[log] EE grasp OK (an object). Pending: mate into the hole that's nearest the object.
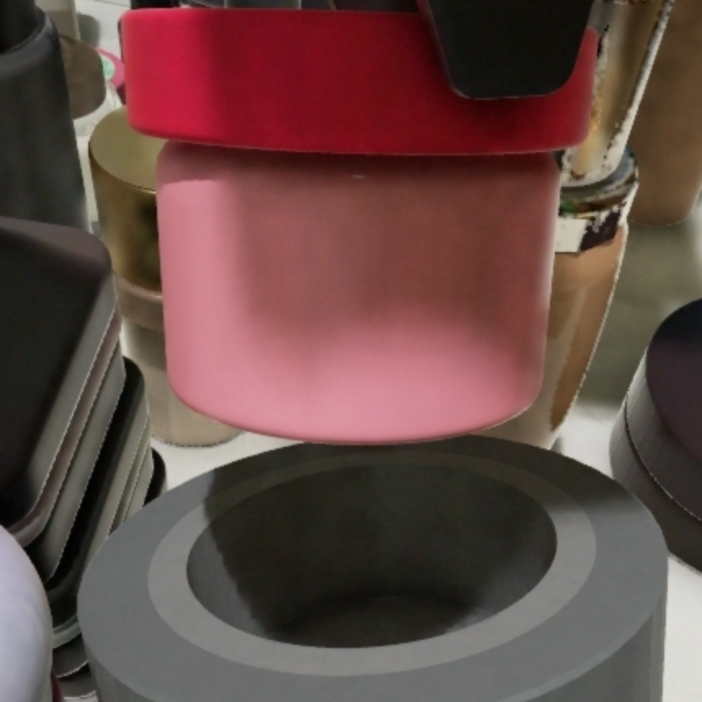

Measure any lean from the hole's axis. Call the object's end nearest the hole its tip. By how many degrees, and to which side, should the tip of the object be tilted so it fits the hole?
6° to the right
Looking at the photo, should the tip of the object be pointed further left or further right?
It should be pointed further right.
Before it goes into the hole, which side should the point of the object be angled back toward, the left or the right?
It should be angled back toward the right.
